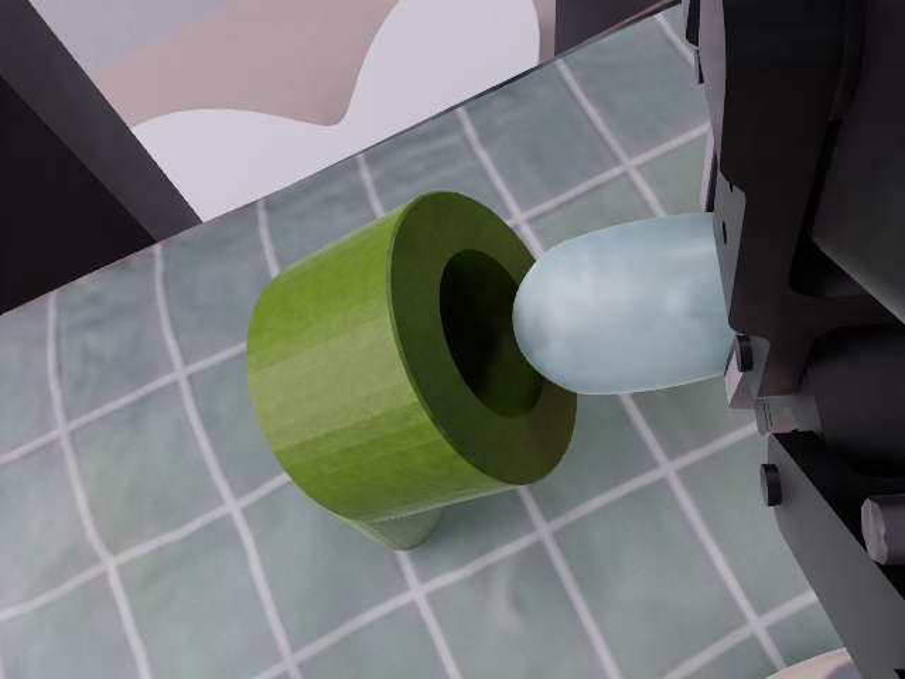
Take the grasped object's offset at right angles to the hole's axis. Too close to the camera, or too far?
Too far.
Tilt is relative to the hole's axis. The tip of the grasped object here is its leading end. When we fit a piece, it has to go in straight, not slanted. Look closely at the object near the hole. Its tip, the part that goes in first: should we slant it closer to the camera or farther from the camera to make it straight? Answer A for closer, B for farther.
B
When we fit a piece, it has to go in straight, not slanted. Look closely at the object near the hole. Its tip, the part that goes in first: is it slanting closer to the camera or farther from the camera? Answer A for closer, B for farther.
A
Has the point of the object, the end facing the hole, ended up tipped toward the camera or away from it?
Toward the camera
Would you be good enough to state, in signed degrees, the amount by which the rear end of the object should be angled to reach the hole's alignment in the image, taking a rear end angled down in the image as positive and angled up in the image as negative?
-10°
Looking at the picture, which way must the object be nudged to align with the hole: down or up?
Up
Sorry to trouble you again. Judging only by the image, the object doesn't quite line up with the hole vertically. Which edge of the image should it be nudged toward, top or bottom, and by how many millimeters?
Top, 1.0 mm
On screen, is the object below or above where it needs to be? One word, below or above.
below
